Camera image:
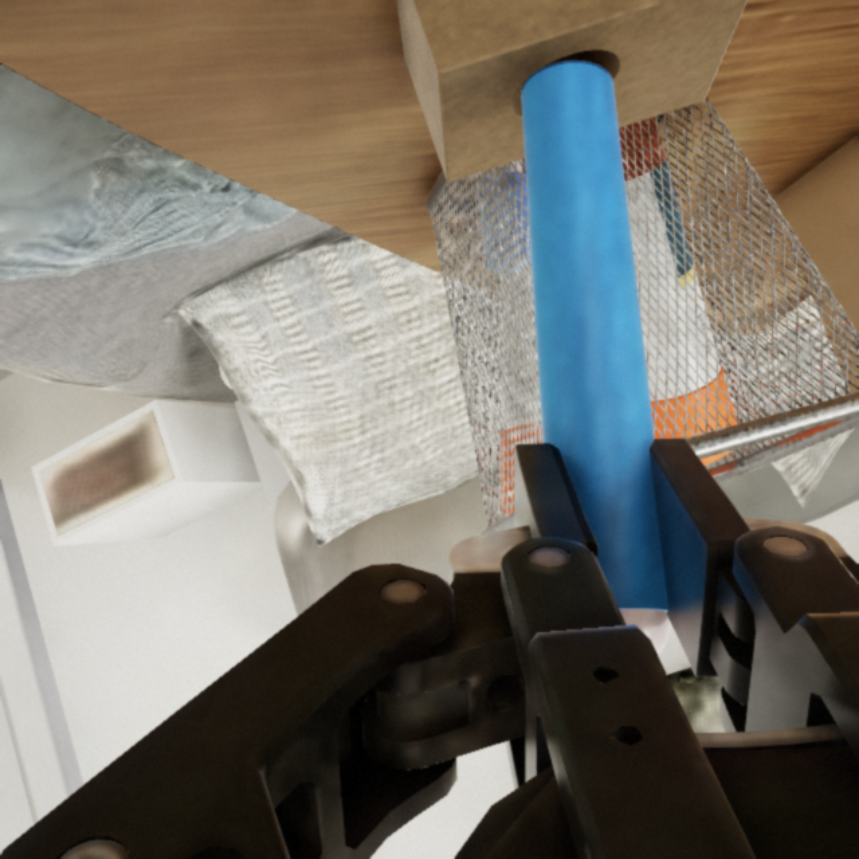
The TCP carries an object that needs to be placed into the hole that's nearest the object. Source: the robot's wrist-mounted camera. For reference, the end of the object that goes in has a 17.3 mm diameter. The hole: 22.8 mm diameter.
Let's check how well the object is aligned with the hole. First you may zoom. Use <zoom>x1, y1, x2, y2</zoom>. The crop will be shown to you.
<zoom>409, 0, 859, 450</zoom>
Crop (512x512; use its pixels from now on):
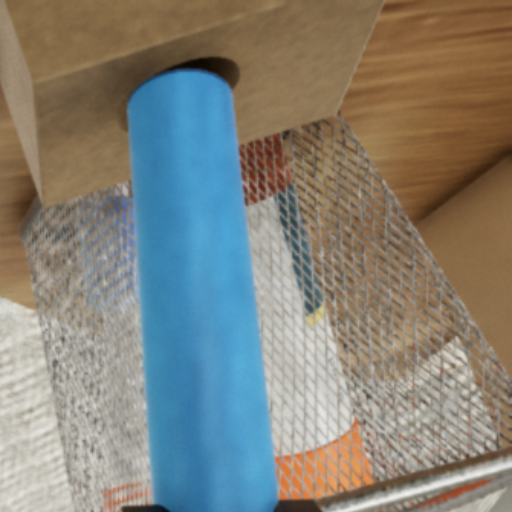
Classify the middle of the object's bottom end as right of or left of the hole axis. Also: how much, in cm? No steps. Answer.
0.0 cm
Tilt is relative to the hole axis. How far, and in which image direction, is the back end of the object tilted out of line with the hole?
13° to the left
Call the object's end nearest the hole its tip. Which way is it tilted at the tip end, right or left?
right
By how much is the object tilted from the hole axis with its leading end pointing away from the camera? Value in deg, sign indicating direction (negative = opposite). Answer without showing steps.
12
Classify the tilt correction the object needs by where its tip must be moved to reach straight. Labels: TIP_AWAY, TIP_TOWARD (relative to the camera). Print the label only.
TIP_TOWARD
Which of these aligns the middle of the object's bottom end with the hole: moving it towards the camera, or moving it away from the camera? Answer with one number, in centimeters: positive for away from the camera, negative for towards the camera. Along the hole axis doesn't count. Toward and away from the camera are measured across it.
1.3
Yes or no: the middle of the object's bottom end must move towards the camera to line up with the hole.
no
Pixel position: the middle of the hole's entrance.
(177, 97)
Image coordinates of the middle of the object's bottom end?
(179, 103)
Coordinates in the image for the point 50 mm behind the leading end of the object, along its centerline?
(204, 384)
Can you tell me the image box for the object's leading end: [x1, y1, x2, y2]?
[126, 68, 232, 135]
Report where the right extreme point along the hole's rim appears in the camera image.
(239, 69)
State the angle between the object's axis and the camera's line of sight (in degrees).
54°
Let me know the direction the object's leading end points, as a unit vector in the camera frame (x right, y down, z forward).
[-0.03, -0.95, 0.32]
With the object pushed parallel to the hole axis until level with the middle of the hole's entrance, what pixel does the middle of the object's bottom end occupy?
(164, 63)
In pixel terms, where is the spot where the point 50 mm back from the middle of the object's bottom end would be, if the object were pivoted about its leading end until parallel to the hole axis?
(284, 384)
